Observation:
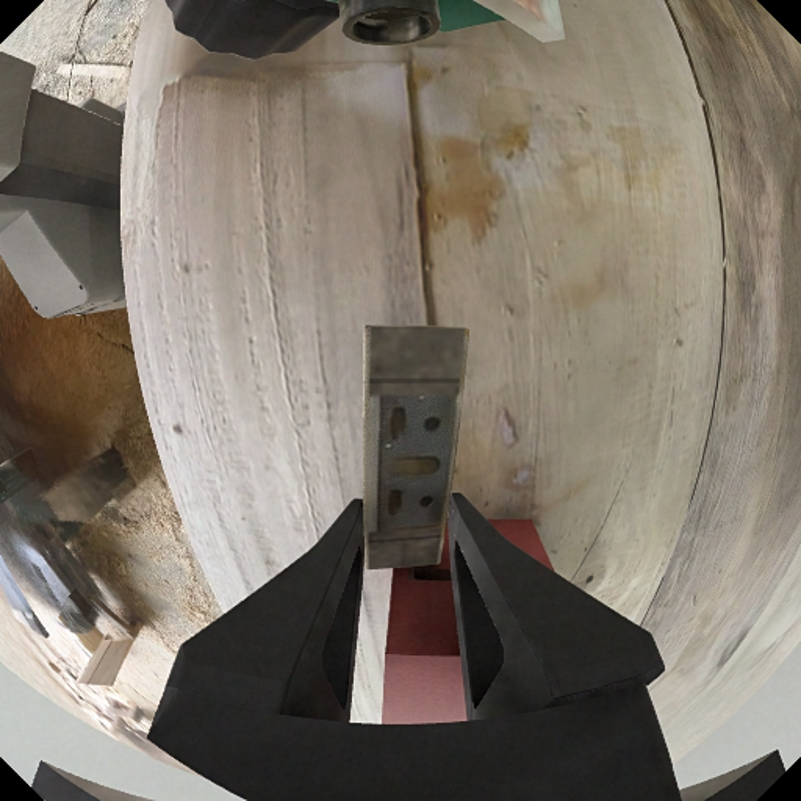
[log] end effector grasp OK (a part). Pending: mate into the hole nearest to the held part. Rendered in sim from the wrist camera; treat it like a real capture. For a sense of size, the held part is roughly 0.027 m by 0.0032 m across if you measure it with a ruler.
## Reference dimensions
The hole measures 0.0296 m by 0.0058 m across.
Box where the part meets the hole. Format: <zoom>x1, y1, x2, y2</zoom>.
<zoom>150, 290, 580, 720</zoom>
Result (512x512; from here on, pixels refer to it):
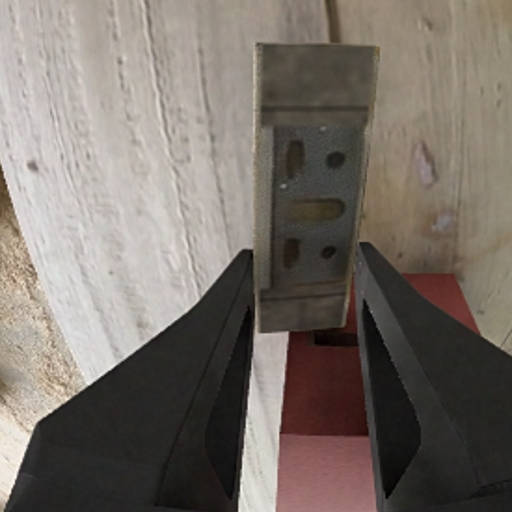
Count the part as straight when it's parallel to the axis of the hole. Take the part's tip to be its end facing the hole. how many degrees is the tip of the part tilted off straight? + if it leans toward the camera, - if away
-4°
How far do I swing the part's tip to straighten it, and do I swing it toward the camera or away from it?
4°, toward the camera
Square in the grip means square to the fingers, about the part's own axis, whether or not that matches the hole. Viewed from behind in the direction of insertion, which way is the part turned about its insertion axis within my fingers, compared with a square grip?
Anticlockwise
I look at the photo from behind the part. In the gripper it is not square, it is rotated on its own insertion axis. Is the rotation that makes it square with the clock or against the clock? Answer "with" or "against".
with
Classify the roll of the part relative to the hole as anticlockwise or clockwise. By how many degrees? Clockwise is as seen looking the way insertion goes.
Anticlockwise, 12 deg
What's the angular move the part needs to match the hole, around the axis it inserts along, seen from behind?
12 degrees clockwise
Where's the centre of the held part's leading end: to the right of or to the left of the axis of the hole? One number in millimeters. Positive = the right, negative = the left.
-19.3
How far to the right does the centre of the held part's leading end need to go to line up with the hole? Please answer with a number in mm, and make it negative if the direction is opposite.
19.3
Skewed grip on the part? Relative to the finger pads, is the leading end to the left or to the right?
Left
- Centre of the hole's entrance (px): (364, 340)
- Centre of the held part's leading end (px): (300, 327)
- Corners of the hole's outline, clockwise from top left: (314, 331), (411, 334), (414, 347), (314, 345)
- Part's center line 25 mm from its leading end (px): (304, 262)
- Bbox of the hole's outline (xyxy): [314, 331, 414, 347]
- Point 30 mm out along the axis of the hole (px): (379, 258)
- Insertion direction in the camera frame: [-0.05, 0.95, 0.30]
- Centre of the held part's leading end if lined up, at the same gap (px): (365, 337)
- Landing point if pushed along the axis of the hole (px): (299, 330)
